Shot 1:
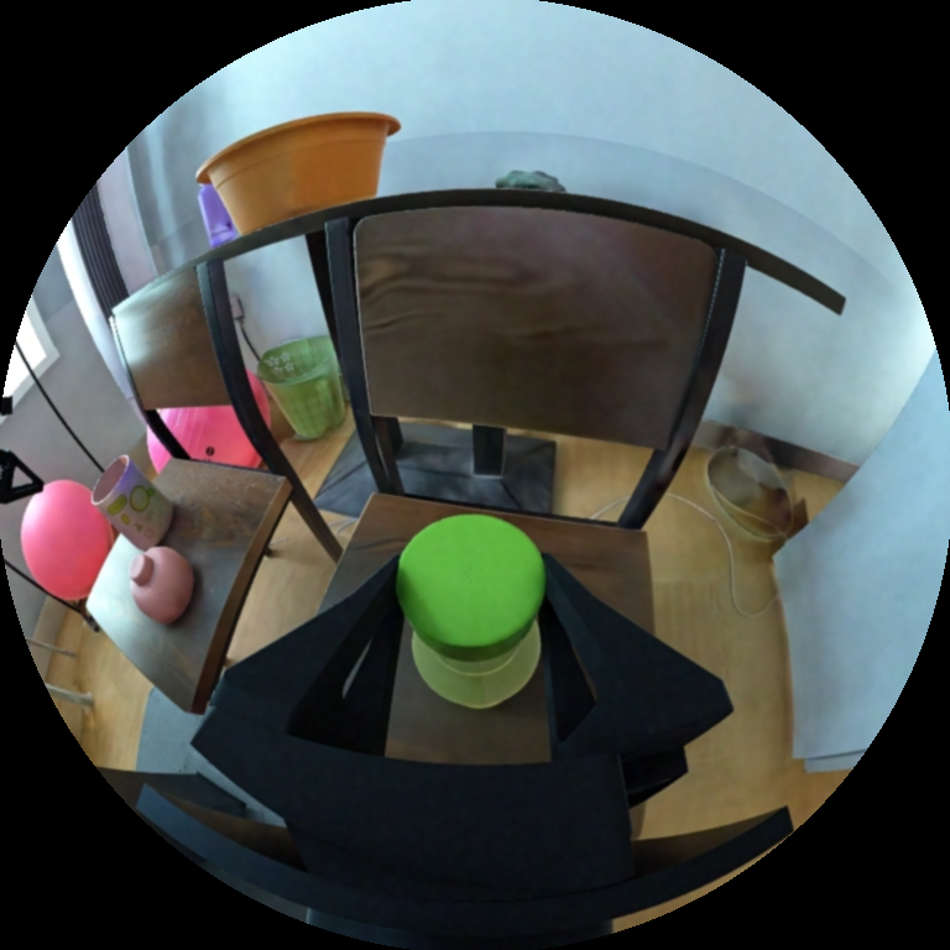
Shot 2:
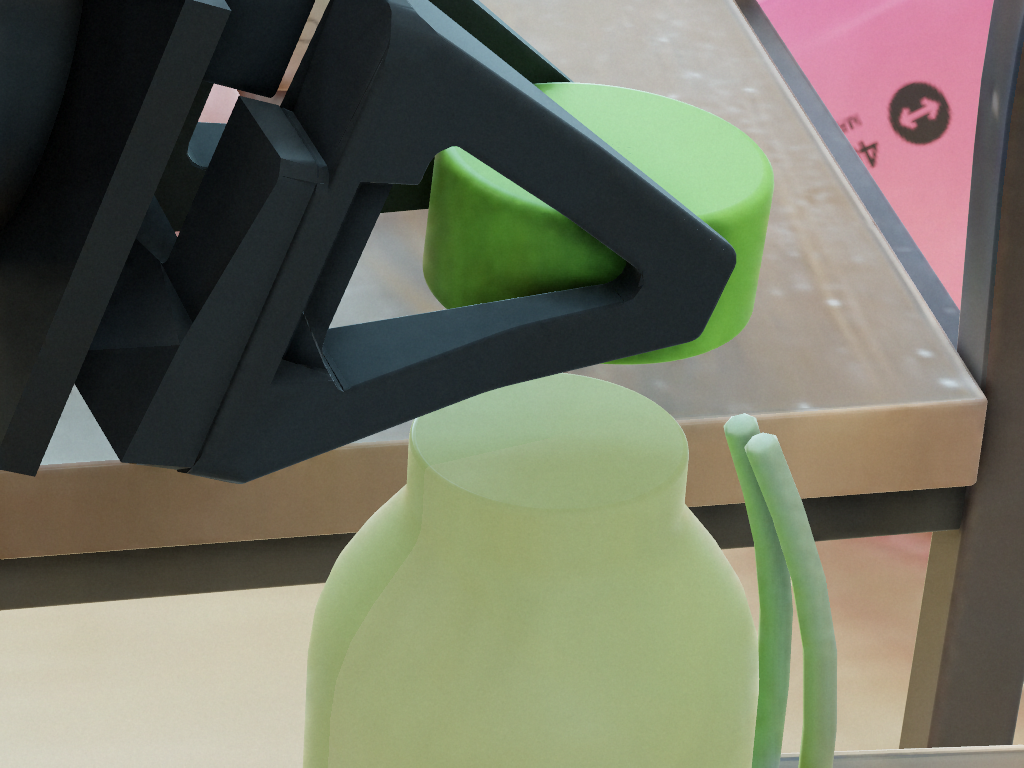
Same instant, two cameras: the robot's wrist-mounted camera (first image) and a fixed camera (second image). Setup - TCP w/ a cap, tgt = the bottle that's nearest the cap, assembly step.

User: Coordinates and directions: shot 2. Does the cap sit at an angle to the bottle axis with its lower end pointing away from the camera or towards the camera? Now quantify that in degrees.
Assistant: 1° towards
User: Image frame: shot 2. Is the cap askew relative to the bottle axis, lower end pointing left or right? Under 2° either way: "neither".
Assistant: Left
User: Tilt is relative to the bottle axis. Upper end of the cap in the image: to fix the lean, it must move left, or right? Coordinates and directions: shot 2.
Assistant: left
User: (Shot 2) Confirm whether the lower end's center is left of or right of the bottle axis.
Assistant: Right
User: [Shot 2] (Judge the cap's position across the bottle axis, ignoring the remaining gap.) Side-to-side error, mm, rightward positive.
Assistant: 4 mm
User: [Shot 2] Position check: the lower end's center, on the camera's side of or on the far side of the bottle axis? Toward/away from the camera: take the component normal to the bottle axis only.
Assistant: Far side
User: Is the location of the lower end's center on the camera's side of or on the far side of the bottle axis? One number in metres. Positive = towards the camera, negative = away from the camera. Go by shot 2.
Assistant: -0.002
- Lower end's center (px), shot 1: [472, 599]
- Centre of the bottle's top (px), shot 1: [474, 626]
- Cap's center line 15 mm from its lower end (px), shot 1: [470, 582]
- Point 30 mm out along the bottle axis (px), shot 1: [472, 606]
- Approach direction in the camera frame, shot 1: [0.02, 0.65, 0.76]
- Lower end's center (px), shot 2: [587, 286]
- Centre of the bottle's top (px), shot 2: [549, 437]
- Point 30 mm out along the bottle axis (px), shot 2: [561, 256]
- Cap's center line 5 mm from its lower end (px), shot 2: [592, 256]
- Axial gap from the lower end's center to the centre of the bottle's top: 0.024 m
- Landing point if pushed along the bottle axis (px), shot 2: [577, 431]
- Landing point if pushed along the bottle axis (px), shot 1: [473, 616]
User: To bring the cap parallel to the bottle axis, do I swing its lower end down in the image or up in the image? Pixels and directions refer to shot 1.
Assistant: Up
